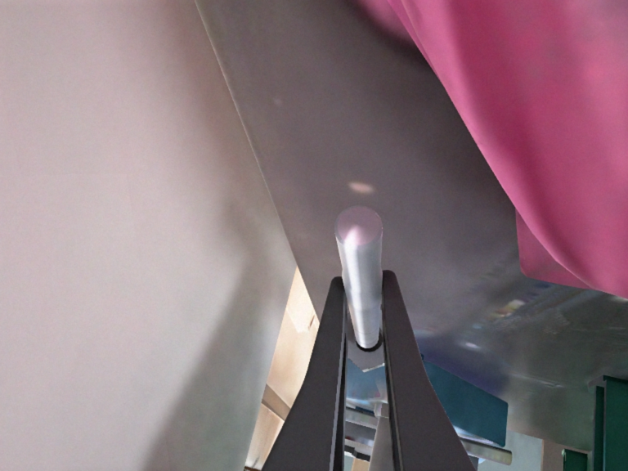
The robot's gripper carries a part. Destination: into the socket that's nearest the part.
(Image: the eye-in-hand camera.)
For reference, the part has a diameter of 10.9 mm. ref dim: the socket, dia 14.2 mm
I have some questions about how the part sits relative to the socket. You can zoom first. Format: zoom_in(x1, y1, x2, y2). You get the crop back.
zoom_in(330, 290, 430, 390)
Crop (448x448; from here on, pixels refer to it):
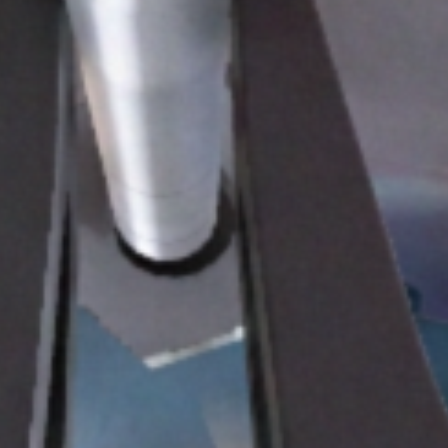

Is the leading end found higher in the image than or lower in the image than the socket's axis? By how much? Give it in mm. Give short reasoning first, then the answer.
Leading end at (165, 208), socket at (170, 209)
Gap along the axis ≈ 2.2 mm
Pushed straight in, it lands at (165, 210)
Its miss has a component of 1.0 px down in the image
Scale that way ≈ 9.49 px/mm
Offset = 1.0 / 9.49 = 0.1 mm
Answer: lower, 0.1 mm

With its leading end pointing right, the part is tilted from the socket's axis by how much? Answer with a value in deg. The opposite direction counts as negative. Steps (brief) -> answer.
Leading end at (165, 208)
50 mm back along its center line: (157, 112)
If it were straight, that would be at (147, 152)
The difference has a component of 10.9 px right
At about 11.98 px/mm, that's 10.9 / 11.98 = 0.9 mm
Its rear end leans asin(0.9 / 50) = 1° that way, so its leading end points left
Answer: -1

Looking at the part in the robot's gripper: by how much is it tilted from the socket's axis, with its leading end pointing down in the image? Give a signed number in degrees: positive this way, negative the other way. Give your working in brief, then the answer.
Leading end at (165, 208)
50 mm back along its center line: (157, 112)
If it were straight, that would be at (147, 152)
The difference has a component of 39.7 px up in the image
At about 12.03 px/mm, that's 39.7 / 12.03 = 3.3 mm
Its rear end leans asin(3.3 / 50) = 4° that way, so its leading end points down in the image
Answer: 4

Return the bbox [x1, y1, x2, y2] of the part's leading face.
[113, 157, 216, 261]

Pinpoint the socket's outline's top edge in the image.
(168, 142)

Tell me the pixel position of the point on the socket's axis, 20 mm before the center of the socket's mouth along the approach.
(165, 190)

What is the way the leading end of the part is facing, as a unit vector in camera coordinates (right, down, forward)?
[0.12, 0.36, 0.92]
